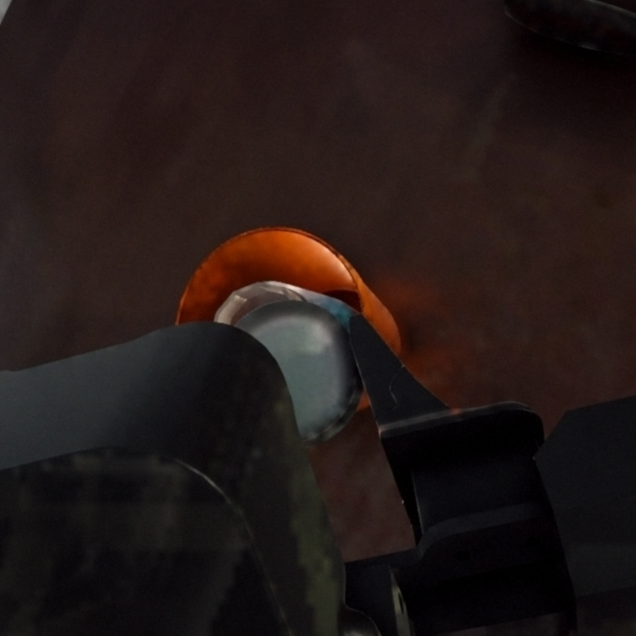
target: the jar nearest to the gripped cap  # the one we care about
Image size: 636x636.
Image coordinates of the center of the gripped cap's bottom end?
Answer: (295, 378)
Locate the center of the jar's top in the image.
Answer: (258, 336)
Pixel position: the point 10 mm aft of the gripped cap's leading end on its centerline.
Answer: (286, 370)
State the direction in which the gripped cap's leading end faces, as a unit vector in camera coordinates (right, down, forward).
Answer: [0.19, 0.26, 0.95]
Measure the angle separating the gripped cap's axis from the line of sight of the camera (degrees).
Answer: 20°
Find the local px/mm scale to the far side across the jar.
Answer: 2.7
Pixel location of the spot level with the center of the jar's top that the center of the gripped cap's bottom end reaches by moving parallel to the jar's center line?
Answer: (311, 381)
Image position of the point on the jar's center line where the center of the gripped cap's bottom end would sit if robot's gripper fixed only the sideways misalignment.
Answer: (239, 331)
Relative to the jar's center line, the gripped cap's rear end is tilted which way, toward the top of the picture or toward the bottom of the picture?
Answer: Up
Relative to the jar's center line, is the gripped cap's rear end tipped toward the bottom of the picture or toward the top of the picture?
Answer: Up
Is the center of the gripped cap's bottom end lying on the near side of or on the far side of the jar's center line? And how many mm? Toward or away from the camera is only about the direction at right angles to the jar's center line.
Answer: Near side, 21.6 mm
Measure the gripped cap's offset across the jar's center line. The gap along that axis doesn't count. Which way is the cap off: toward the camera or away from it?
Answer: Toward the camera, 21.6 mm.
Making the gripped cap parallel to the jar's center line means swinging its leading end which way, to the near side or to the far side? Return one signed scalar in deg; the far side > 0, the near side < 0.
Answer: -6
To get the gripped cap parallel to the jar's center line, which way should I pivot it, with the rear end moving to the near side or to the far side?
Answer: Far side
